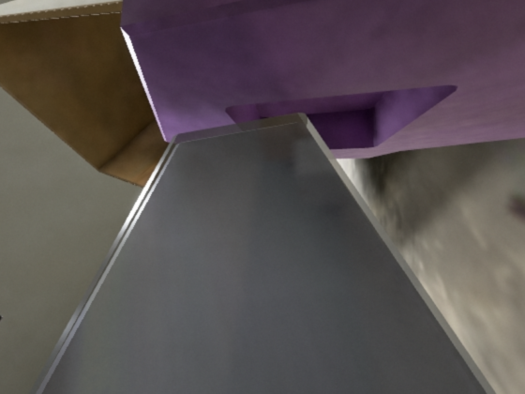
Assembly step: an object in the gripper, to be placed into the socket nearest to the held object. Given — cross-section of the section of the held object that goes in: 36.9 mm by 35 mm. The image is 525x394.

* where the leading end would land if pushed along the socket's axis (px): (250, 133)

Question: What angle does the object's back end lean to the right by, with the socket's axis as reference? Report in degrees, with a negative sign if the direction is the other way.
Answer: 7

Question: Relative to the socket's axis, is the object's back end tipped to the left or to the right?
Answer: right
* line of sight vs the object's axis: 62°
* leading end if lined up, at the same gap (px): (320, 157)

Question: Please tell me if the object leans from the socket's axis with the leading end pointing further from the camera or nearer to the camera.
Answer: further

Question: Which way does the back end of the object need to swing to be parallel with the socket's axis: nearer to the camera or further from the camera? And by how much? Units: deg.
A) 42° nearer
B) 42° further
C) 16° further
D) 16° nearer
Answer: C
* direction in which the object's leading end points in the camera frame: [-0.06, -0.90, 0.43]

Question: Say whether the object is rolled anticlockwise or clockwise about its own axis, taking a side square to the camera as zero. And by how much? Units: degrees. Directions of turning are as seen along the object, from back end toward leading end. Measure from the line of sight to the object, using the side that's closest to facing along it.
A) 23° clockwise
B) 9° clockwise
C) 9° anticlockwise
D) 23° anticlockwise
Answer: C
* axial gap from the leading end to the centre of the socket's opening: 6.8 mm
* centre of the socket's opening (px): (319, 132)
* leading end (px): (250, 157)

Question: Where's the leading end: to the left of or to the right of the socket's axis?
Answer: left

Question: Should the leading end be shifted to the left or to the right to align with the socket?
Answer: right
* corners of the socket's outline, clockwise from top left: (221, 106), (466, 83), (375, 147), (260, 152)

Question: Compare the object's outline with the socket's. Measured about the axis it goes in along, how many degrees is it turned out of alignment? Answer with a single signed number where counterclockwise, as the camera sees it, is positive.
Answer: -3 degrees

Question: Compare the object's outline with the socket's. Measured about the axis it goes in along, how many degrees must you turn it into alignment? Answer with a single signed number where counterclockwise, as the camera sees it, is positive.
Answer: +3 degrees
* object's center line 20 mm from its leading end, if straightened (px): (249, 235)
